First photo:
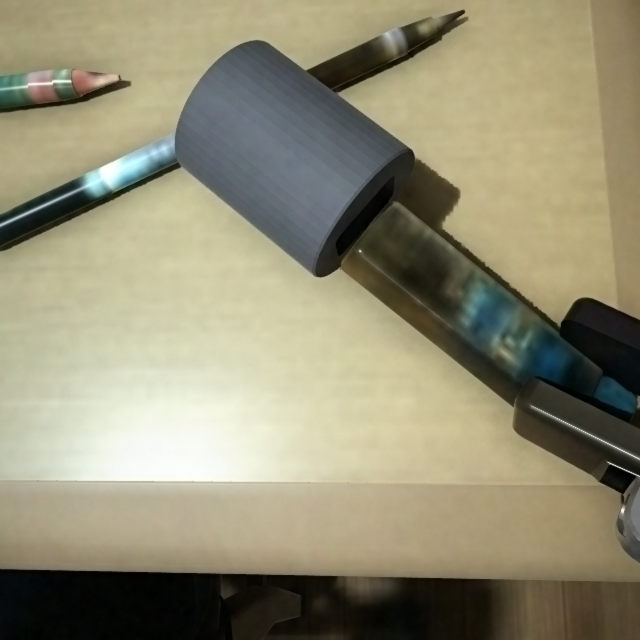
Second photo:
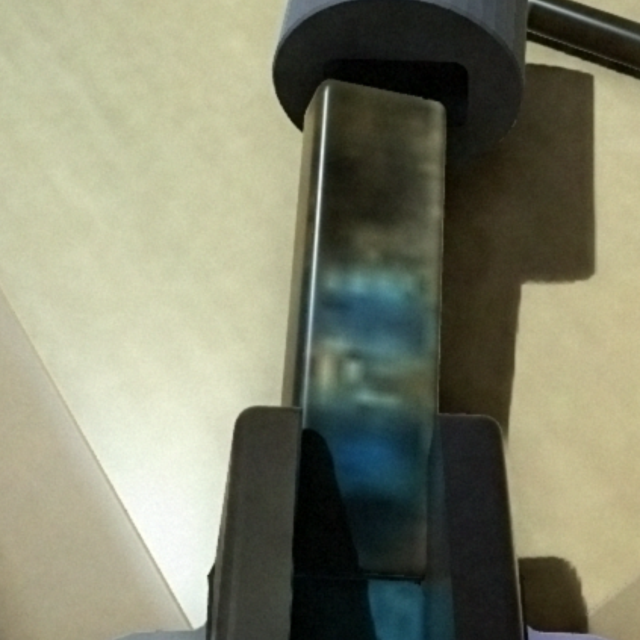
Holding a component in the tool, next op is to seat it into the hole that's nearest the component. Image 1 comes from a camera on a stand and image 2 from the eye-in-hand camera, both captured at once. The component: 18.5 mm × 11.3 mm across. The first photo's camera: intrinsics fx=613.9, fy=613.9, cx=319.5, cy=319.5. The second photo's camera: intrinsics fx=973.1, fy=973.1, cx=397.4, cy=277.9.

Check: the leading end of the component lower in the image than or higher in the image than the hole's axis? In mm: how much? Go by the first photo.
2.7 mm lower
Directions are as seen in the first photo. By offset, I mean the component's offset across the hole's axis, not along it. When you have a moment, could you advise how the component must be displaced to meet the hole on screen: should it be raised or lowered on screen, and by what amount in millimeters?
Raised, 2.7 mm
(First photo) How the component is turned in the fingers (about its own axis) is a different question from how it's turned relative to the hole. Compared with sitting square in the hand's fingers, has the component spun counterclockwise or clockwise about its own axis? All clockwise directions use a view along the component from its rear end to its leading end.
Clockwise
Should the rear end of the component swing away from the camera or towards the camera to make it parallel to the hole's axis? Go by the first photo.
Towards
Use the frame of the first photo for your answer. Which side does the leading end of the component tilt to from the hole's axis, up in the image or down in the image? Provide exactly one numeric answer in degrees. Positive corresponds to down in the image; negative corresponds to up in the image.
-1
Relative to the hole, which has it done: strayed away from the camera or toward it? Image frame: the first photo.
toward
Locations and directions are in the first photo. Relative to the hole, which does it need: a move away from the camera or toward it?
away
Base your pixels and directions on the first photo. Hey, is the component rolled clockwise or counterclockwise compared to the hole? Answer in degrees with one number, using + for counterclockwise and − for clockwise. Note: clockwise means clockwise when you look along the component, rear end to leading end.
-23
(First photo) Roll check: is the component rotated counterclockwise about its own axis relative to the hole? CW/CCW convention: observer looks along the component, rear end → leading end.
No
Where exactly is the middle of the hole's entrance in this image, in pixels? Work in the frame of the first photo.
(365, 217)
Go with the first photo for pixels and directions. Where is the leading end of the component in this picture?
(364, 231)
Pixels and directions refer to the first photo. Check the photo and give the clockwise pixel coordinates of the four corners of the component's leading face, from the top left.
(394, 194), (353, 247), (335, 268), (374, 218)
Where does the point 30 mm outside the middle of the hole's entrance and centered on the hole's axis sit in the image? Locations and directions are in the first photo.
(470, 299)
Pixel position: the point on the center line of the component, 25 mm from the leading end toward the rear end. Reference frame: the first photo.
(449, 300)
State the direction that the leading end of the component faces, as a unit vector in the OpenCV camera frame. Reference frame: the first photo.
[-0.78, -0.62, -0.05]
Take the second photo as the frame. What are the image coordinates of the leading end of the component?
(375, 104)
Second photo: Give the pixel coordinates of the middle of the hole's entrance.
(396, 94)
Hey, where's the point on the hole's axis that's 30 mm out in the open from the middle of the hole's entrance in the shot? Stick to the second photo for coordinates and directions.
(371, 270)
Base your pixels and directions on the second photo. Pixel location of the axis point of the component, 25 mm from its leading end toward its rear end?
(366, 270)
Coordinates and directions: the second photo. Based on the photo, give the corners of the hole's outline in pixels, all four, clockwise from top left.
(320, 57), (468, 62), (468, 127), (331, 122)
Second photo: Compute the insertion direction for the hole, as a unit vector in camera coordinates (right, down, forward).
[0.10, -0.84, 0.54]
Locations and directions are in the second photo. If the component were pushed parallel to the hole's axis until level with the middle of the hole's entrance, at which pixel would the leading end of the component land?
(377, 93)
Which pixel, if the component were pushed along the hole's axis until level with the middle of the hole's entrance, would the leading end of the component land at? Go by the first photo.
(357, 226)
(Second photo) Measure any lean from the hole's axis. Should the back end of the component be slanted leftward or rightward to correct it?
It should be slanted leftward.
